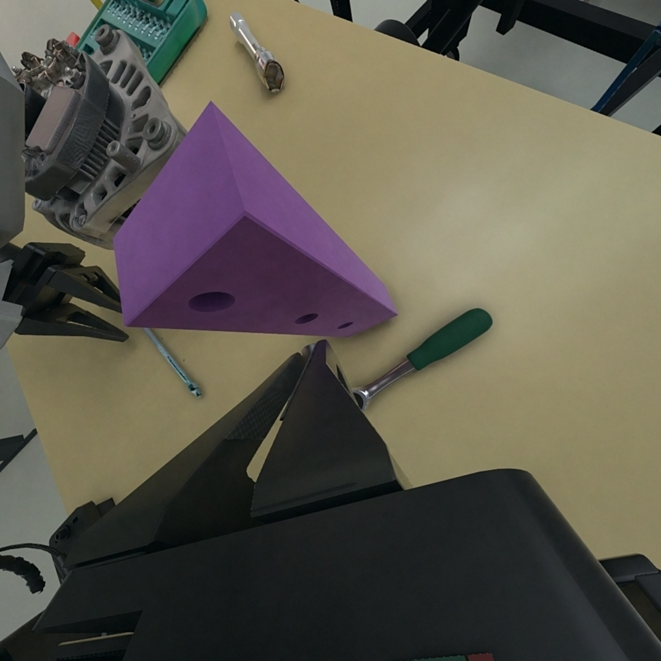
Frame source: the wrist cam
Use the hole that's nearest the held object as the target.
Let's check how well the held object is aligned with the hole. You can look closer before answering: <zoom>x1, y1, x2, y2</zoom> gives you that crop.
<zoom>250, 280, 350, 380</zoom>
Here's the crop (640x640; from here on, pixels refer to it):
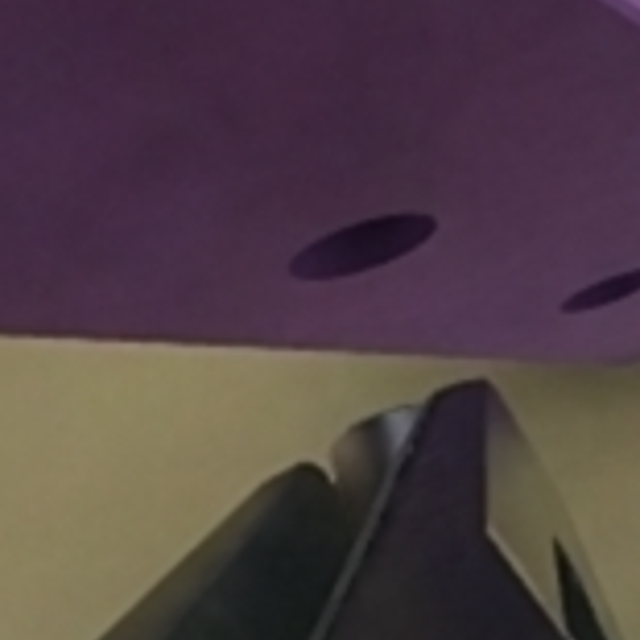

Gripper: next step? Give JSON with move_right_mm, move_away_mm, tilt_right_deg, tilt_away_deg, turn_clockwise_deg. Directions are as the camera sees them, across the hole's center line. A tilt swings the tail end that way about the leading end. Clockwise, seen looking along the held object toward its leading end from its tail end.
{"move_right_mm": 2.3, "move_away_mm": 0.3, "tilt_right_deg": 2, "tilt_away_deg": 10, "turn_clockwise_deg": 0}
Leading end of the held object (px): (396, 431)
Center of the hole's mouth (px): (363, 247)
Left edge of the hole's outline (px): (288, 272)
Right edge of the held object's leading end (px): (466, 410)
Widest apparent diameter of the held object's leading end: 145 px
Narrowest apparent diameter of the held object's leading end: 49 px
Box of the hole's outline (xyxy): [287, 212, 436, 280]
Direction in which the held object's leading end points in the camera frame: [-0.29, -0.87, 0.38]
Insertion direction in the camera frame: [-0.34, -0.92, 0.22]
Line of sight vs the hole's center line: 72°
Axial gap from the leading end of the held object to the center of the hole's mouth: 15.9 mm
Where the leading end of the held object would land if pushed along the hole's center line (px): (337, 255)
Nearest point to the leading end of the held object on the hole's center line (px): (423, 422)
